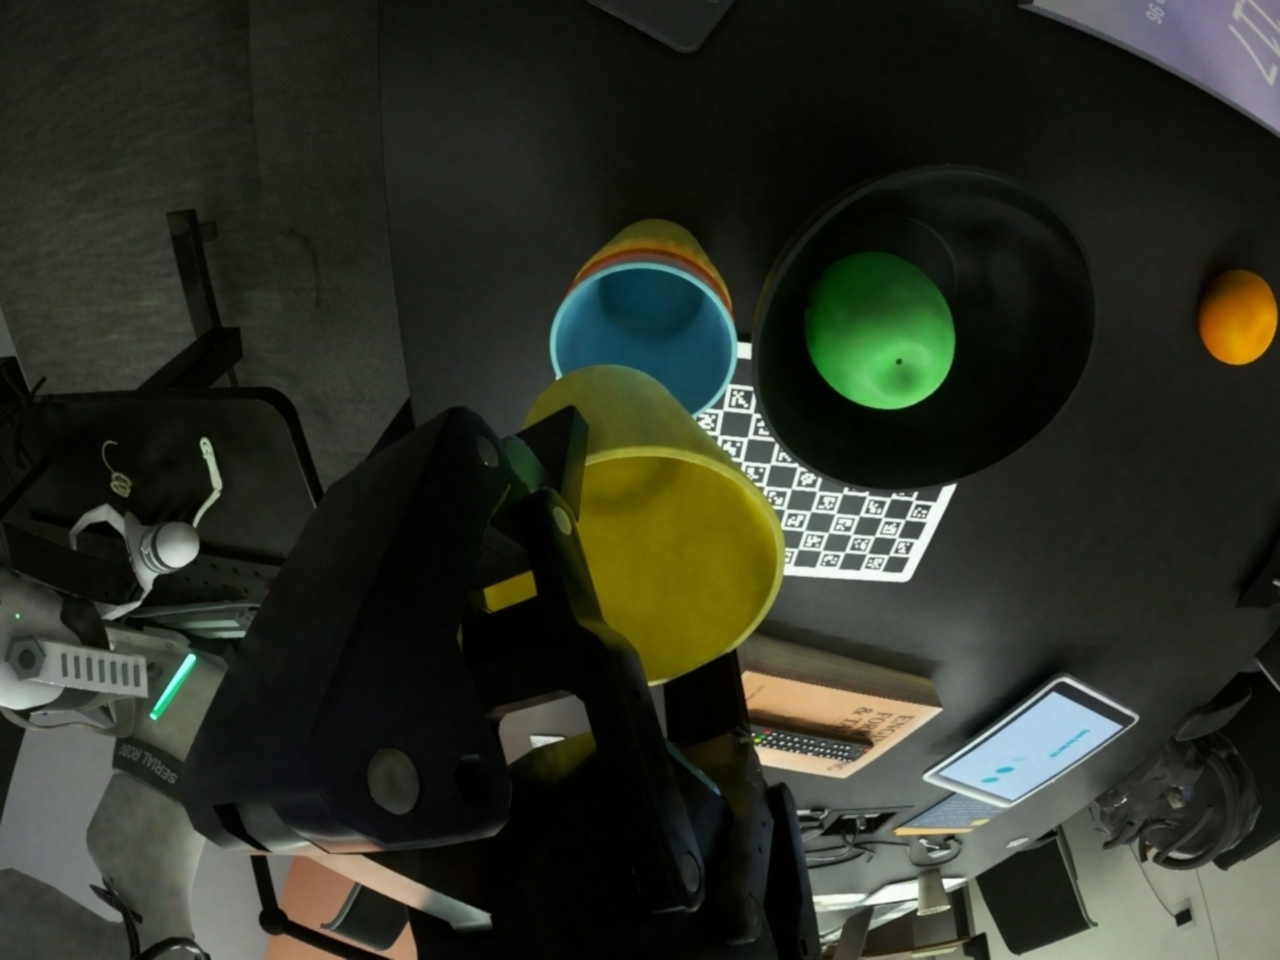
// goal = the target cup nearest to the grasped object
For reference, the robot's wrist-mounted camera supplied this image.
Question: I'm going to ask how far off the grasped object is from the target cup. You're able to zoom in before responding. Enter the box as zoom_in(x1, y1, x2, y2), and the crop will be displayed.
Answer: zoom_in(230, 190, 870, 830)
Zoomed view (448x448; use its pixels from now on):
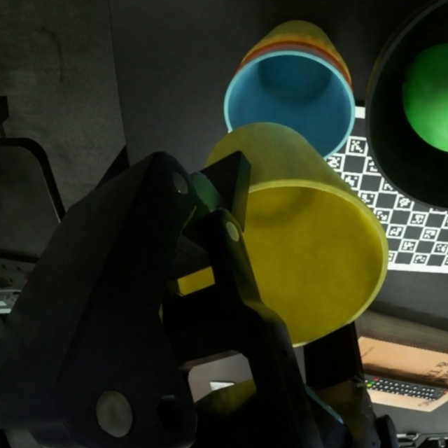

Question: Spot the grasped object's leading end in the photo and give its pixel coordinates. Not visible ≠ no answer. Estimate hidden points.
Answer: [261, 174]

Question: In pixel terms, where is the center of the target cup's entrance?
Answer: [289, 113]

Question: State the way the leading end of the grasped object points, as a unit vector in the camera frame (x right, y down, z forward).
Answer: [-0.14, -0.51, 0.85]

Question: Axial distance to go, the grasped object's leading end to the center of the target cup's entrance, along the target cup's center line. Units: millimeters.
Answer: 47.6 mm

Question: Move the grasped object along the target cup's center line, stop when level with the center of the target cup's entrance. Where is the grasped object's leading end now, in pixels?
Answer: [270, 130]

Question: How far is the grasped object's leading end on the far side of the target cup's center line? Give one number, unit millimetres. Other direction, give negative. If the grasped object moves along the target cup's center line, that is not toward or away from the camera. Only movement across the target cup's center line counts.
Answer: 13.1

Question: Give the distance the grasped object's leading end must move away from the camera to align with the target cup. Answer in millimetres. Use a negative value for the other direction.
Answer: -13.1

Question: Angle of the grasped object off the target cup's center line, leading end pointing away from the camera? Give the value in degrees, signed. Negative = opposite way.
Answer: 9

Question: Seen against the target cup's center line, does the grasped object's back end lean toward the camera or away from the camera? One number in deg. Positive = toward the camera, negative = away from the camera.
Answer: 9

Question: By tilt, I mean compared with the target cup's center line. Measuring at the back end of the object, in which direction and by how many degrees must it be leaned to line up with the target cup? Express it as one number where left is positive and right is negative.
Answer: +10°
